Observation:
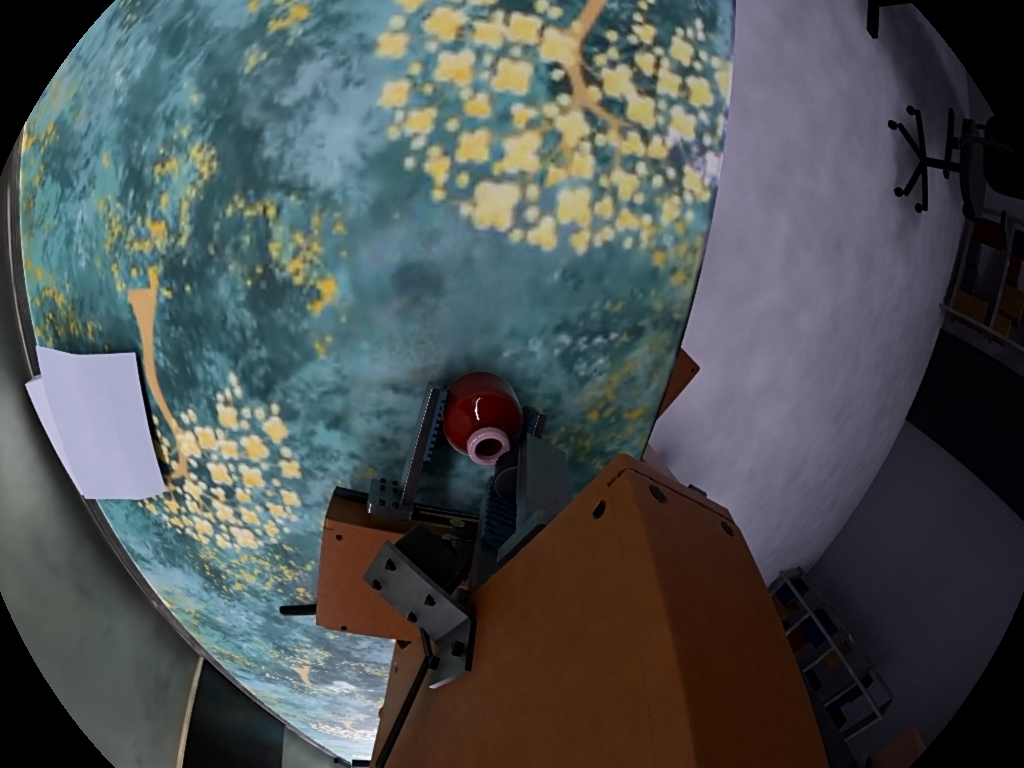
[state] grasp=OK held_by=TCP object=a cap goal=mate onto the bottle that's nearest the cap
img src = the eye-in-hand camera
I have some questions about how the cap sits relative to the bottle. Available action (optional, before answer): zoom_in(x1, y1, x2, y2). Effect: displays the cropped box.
zoom_in(400, 350, 570, 520)
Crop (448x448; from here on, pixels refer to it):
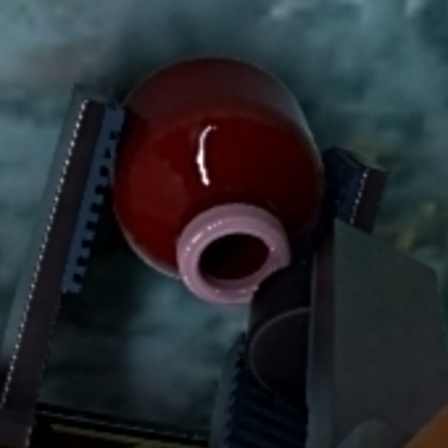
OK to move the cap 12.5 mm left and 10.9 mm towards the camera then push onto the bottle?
Not yet. Swing the cap's back end 15° right and 4° away from the camera, pivoting on its leading end. Then make that move, and guide it straight on.
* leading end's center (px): (315,313)
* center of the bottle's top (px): (236,265)
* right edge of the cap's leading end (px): (381,305)
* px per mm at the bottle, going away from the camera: 4.0
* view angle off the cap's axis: 40°
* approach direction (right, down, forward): [-0.19, -0.45, 0.87]
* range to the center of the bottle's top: 19.7 cm
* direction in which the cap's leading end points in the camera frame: [0.08, -0.45, 0.89]
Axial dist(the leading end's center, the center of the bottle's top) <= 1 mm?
no
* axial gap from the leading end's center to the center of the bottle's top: 7.5 mm
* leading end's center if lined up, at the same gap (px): (241,288)
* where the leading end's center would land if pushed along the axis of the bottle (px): (308,290)
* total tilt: 16°
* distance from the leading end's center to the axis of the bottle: 16.6 mm
